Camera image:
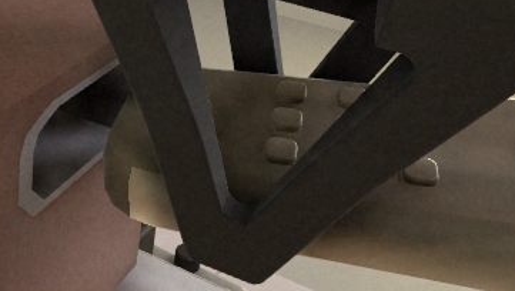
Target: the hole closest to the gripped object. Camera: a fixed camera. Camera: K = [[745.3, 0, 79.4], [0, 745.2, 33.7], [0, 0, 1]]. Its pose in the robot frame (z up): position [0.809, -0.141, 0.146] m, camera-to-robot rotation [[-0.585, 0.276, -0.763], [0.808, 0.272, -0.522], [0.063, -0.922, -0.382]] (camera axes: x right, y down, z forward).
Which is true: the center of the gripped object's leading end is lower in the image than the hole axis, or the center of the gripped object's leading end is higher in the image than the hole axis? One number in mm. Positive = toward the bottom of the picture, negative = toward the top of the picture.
0

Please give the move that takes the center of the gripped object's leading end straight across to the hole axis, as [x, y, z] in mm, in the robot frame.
[0.5, 0.0, -0.2]

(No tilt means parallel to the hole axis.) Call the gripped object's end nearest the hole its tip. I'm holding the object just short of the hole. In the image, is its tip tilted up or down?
Down

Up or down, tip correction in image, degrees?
Up 11°

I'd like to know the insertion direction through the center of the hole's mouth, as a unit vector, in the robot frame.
[0.08, -1.00, 0.00]

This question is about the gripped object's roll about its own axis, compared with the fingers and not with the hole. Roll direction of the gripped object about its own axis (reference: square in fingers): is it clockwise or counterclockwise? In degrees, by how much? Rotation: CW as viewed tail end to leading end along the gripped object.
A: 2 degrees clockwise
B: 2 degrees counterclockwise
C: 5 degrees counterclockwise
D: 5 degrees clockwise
C

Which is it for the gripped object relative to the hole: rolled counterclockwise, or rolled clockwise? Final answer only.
counterclockwise

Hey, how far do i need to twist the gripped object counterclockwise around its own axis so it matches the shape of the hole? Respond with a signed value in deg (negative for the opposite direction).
-8

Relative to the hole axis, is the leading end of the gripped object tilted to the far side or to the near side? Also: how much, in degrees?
near side, 6 degrees

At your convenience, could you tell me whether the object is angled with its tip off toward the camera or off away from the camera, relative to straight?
Toward

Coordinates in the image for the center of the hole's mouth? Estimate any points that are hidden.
[89, 123]

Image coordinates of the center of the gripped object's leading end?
[117, 131]

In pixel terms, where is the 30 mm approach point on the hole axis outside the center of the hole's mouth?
[214, 168]

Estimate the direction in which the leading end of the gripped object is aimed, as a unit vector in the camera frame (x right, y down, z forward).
[-0.94, -0.09, 0.33]

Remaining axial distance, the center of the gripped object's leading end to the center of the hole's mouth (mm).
7 mm

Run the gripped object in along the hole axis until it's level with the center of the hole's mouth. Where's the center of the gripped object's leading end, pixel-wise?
[91, 122]

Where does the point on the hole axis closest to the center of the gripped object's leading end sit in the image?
[116, 133]

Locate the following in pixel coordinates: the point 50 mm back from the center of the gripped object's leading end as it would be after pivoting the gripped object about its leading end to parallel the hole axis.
[347, 212]

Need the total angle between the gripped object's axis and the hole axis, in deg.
13 degrees
